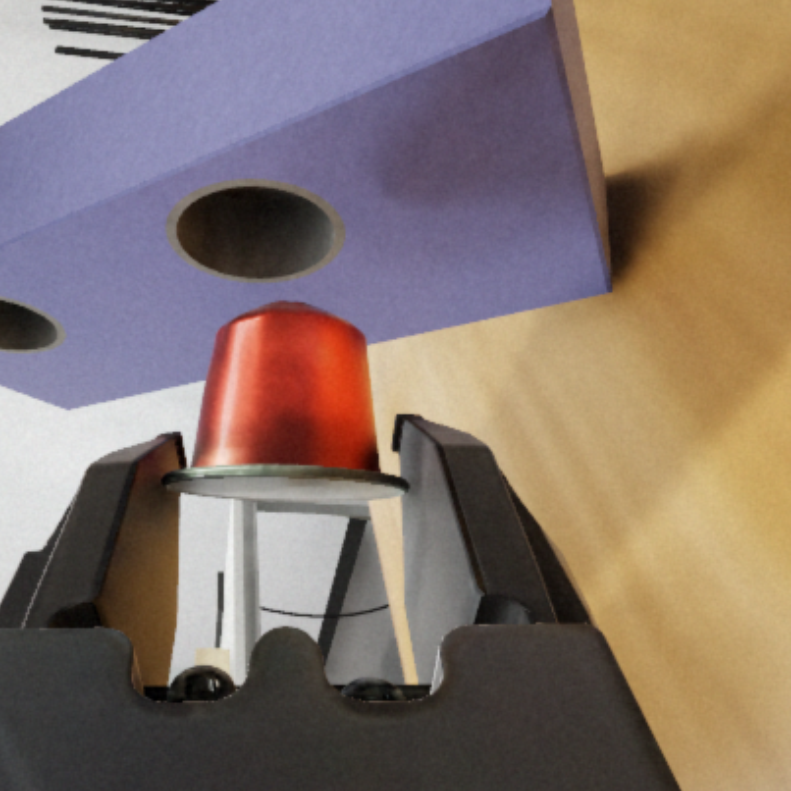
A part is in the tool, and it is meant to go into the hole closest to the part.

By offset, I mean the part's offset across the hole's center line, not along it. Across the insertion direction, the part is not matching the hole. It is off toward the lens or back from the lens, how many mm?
Toward the lens, 11 mm.
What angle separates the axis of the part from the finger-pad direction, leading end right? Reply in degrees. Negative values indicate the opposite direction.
2.0
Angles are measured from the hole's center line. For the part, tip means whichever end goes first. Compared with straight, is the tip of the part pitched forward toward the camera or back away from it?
The tip is pitched forward toward the camera.
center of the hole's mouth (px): (255, 237)
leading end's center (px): (289, 314)
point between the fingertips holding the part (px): (288, 440)
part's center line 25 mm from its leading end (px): (285, 475)
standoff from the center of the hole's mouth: 20 mm
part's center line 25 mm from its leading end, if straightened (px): (286, 472)
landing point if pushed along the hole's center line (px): (291, 198)
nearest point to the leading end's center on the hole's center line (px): (252, 343)
